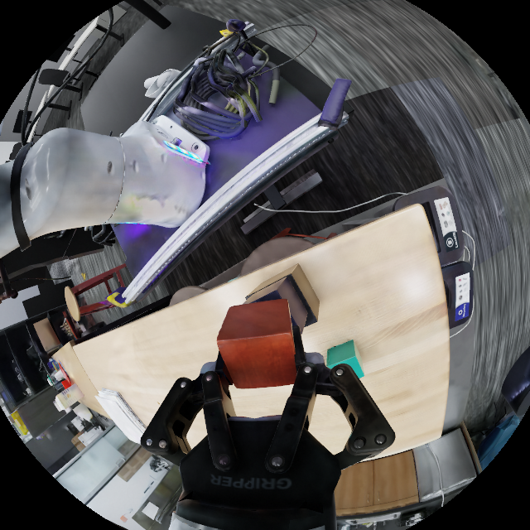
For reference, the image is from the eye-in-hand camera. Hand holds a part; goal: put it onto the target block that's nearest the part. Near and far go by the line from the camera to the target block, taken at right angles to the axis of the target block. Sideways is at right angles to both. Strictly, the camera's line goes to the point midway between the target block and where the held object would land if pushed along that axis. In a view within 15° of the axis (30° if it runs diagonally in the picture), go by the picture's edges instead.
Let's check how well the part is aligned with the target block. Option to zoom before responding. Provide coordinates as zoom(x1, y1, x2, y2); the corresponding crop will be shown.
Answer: zoom(210, 260, 330, 380)
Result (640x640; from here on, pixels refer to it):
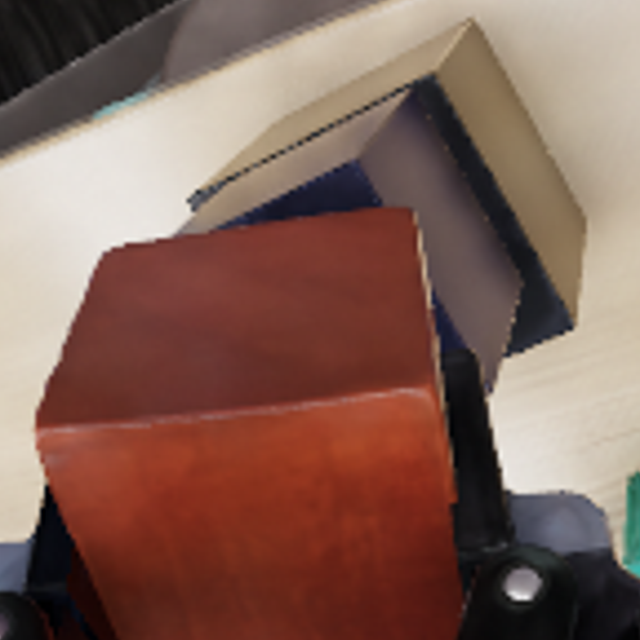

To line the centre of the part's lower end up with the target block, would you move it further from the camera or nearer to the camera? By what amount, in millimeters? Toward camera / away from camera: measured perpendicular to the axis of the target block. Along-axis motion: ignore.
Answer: further, 3 mm

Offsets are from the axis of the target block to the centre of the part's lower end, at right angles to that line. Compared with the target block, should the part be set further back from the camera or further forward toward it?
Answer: Further back

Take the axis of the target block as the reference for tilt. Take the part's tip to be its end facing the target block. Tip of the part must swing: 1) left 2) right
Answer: 2

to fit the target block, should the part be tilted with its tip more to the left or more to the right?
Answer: right

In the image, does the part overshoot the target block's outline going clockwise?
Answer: Yes.

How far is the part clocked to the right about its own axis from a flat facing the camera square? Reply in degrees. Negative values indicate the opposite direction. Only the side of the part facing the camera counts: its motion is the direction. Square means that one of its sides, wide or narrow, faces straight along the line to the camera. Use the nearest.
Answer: -15

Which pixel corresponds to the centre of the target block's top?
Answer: (309, 333)

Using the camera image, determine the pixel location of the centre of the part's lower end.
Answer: (286, 354)

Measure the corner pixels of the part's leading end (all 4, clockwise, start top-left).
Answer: (101, 243), (414, 197), (455, 449), (177, 483)

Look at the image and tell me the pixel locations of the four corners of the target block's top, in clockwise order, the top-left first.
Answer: (133, 268), (358, 160), (495, 397), (266, 479)

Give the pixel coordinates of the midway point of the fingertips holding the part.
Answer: (279, 400)

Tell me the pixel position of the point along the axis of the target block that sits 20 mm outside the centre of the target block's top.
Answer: (275, 387)

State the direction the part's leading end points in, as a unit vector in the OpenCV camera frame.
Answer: [0.04, -0.29, 0.95]

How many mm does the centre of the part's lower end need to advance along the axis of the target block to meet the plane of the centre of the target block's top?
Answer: 15 mm

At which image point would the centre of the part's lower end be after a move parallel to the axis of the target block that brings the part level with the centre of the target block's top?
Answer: (310, 317)
